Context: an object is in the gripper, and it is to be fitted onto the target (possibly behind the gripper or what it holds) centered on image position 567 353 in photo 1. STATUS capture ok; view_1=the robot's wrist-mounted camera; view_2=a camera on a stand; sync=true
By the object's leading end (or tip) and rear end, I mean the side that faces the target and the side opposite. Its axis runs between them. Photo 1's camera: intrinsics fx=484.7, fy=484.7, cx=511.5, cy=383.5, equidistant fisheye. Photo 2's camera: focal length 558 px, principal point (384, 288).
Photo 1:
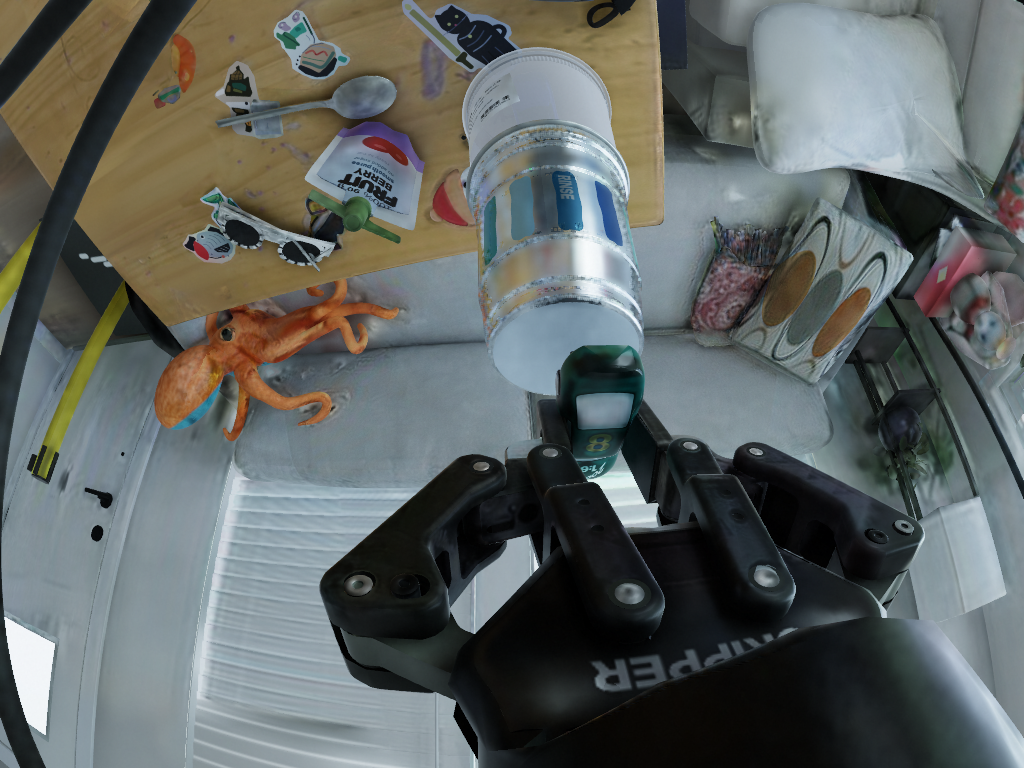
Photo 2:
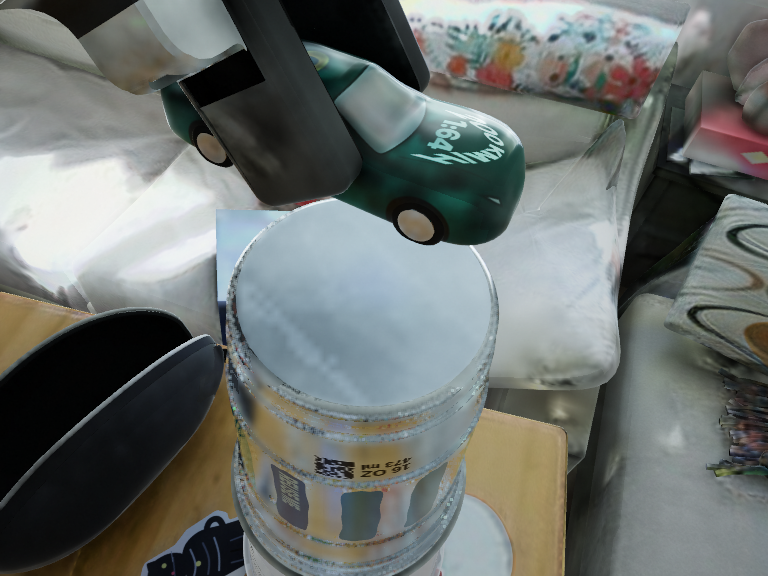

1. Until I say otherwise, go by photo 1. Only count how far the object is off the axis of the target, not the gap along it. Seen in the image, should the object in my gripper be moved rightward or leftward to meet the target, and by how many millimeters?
Leftward, 5.6 mm

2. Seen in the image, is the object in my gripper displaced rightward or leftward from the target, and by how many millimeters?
Rightward, 5.6 mm

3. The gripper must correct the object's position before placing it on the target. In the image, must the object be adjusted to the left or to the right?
To the left

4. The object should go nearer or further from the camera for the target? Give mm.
Further, 8.3 mm.

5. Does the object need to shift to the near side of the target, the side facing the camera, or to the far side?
far

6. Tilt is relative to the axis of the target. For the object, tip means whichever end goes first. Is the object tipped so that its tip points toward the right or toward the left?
Its tip points toward the left.

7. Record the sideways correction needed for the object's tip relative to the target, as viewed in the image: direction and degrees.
Right, 2°
